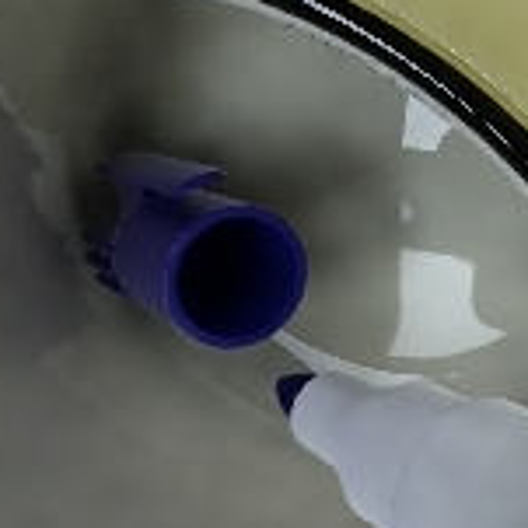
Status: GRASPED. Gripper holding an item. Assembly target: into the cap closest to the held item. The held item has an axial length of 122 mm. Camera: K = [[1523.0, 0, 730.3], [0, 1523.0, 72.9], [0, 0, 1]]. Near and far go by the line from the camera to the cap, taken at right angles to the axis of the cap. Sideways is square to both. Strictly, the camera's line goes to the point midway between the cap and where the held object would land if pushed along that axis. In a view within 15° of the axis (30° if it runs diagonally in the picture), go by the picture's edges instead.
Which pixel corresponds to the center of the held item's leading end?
[281, 384]
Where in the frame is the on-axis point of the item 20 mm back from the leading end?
[407, 454]
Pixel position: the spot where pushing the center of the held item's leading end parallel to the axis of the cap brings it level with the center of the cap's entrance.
[200, 336]
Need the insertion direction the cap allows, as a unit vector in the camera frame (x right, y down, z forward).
[-0.58, -0.04, 0.81]
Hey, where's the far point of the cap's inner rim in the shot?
[288, 304]
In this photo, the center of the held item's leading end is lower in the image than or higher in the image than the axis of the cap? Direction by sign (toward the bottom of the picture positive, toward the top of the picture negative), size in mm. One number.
+7.2
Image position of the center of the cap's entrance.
[238, 277]
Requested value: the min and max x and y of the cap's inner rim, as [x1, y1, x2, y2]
[176, 217, 296, 337]
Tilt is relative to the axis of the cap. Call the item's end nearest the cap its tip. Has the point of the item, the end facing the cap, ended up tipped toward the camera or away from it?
Toward the camera
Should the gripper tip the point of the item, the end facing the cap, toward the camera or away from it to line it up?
Away from it
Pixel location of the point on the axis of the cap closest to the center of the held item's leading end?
[323, 316]
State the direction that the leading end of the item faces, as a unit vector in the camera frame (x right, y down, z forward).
[-0.73, -0.16, 0.66]
